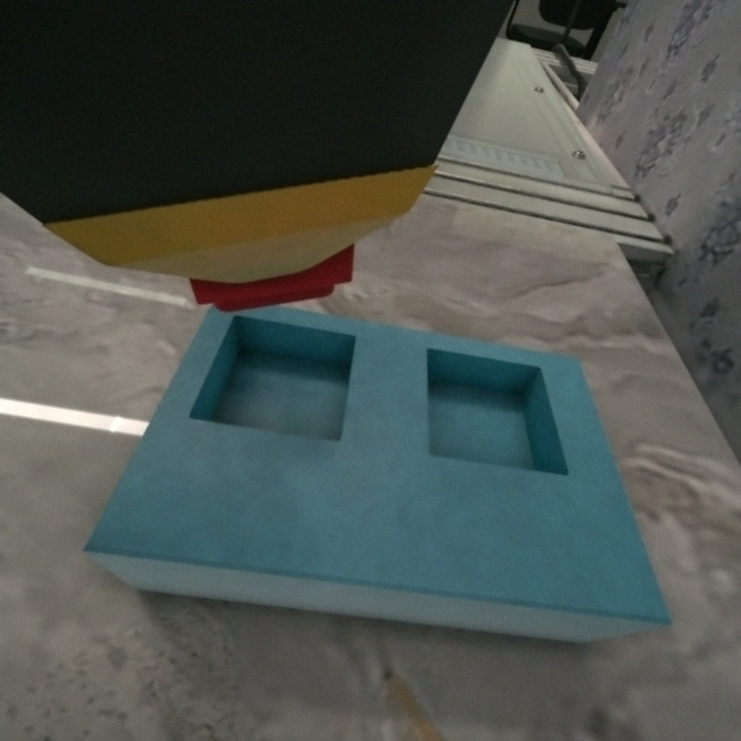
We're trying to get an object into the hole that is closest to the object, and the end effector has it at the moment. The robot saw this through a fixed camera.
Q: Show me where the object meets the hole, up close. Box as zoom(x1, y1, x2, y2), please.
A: zoom(130, 160, 440, 470)
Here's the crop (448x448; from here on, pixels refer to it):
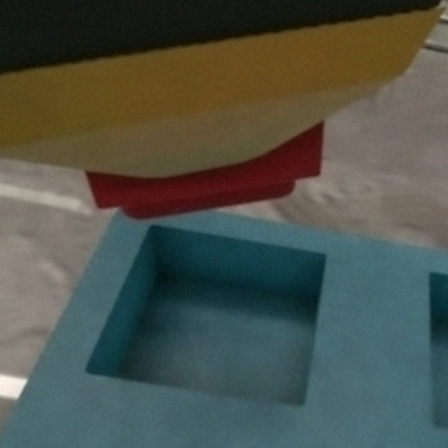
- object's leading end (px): (199, 156)
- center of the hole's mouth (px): (220, 306)
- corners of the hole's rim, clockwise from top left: (150, 223), (327, 253), (305, 407), (82, 373)
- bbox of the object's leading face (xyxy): [106, 102, 300, 225]
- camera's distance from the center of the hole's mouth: 10.6 cm
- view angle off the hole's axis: 39 deg
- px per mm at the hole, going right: 5.7
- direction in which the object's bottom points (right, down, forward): [-0.09, 0.62, 0.78]
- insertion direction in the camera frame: [-0.16, 0.63, 0.76]
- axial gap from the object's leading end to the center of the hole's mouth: 22.3 mm
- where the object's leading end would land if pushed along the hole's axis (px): (203, 252)
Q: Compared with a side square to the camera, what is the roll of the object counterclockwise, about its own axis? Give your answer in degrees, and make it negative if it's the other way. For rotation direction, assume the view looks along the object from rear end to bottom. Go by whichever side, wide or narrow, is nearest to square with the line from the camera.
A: 6
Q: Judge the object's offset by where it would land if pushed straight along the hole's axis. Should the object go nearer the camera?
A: Yes
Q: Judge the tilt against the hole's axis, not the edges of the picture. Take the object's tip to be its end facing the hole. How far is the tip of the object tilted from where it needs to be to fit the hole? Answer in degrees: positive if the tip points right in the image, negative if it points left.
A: +4°
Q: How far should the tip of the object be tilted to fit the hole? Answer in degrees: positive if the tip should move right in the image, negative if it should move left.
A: -4°
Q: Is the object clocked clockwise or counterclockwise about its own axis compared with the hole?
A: counterclockwise
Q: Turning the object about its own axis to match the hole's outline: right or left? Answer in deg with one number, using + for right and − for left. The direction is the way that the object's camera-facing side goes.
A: -24
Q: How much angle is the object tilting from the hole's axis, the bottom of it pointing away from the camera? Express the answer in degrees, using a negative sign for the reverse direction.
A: 1
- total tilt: 4 deg
